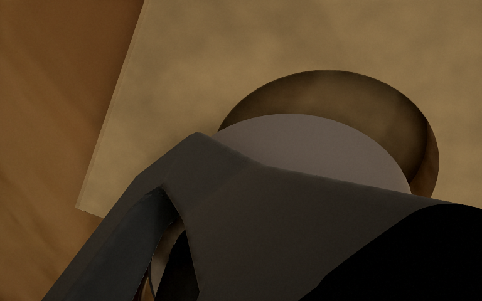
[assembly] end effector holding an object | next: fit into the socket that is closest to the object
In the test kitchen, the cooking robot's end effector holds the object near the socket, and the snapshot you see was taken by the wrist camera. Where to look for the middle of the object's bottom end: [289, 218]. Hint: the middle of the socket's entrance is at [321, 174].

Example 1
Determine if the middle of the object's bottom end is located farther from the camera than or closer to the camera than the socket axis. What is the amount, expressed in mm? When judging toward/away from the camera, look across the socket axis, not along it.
Farther, 2 mm
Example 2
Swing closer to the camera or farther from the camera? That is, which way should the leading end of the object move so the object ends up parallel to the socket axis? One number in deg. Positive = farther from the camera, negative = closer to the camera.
-1
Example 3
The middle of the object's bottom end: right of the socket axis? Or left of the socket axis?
Left
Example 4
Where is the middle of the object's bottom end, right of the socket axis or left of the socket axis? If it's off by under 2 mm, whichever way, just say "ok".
Left
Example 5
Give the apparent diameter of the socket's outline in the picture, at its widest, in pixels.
229 px
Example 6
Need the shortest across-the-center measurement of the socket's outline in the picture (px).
186 px
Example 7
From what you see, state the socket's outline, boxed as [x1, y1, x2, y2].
[209, 70, 439, 256]
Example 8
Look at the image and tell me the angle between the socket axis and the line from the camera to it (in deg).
35°
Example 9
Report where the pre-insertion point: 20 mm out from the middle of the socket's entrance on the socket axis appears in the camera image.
[325, 242]
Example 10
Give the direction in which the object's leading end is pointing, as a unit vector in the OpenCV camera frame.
[0.10, -0.52, 0.85]
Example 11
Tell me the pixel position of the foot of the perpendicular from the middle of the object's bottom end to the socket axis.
[323, 209]
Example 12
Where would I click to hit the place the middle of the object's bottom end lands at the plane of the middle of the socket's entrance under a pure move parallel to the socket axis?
[289, 183]
